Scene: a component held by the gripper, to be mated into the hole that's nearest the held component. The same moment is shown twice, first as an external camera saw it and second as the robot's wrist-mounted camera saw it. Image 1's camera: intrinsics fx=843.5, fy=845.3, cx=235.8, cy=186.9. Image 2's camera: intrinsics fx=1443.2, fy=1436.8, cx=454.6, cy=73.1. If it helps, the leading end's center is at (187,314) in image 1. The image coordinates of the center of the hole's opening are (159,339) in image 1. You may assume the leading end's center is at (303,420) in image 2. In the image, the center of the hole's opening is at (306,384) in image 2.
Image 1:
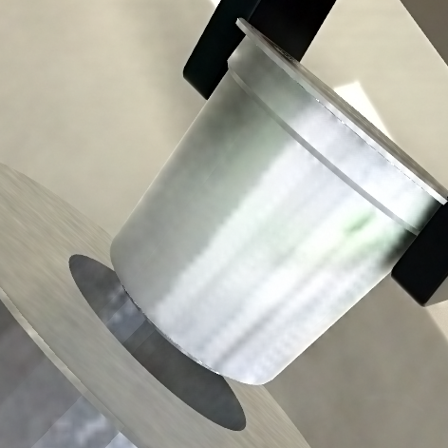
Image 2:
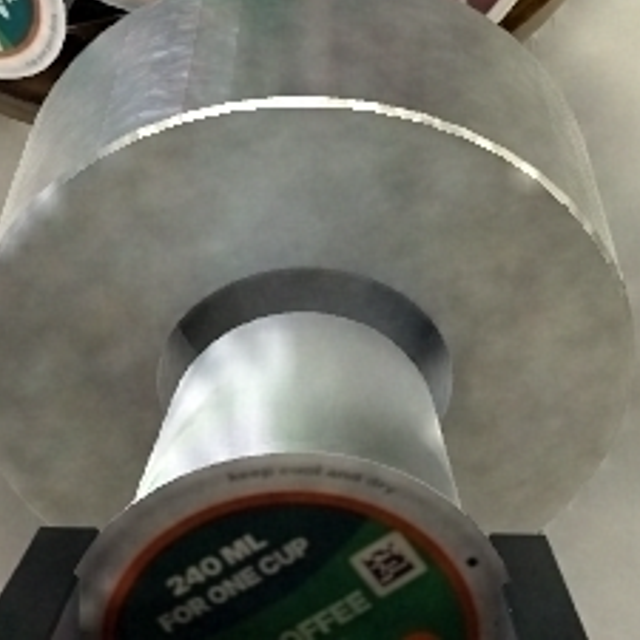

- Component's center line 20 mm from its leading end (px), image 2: (299,510)
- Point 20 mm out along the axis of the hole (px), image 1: (240,255)

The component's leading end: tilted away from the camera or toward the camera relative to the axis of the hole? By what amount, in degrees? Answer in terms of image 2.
10° away
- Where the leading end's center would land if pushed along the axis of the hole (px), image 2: (304,389)
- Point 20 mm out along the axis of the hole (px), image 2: (303,489)

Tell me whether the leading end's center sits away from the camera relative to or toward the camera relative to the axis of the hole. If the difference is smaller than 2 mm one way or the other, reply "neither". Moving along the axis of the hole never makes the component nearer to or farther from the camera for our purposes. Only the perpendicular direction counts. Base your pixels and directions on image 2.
neither

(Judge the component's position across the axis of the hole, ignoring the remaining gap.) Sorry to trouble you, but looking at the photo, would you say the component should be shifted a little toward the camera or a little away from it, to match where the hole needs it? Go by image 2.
toward
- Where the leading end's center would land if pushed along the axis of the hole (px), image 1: (162,340)
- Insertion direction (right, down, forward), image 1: [-0.69, 0.72, 0.03]

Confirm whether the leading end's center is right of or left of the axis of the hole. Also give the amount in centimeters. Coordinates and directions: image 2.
0.0 cm
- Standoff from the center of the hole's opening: 0.6 cm

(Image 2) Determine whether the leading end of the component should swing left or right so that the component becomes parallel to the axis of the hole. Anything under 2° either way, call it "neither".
neither

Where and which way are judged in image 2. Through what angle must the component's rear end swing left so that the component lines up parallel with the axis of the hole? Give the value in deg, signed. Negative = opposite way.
-1
